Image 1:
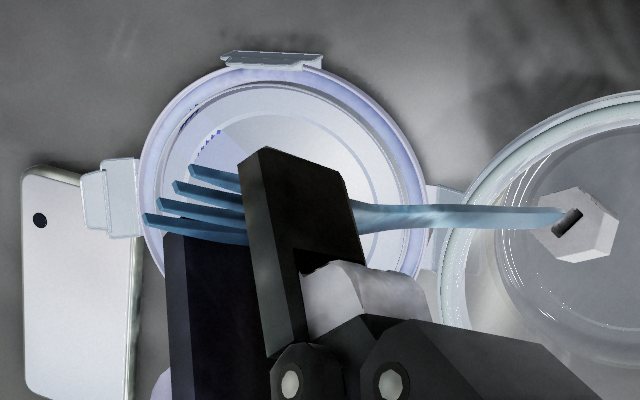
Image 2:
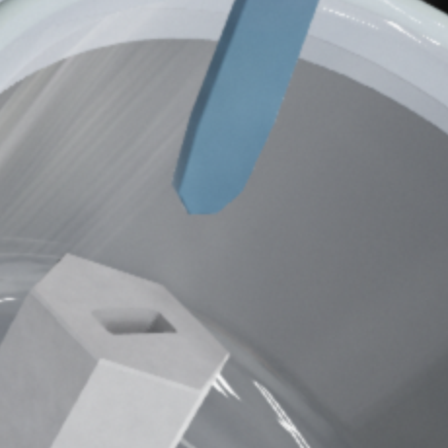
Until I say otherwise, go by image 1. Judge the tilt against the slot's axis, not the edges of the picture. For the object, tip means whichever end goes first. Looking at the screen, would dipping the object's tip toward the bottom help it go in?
Yes
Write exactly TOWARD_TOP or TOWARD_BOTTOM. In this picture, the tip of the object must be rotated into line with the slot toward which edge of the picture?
TOWARD_BOTTOM
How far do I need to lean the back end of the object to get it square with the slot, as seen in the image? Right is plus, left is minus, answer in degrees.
10.2°
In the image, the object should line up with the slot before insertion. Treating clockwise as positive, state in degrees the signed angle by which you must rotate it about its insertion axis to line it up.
-14.0°
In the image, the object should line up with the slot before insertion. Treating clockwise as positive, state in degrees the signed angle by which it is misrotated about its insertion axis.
+14.0°
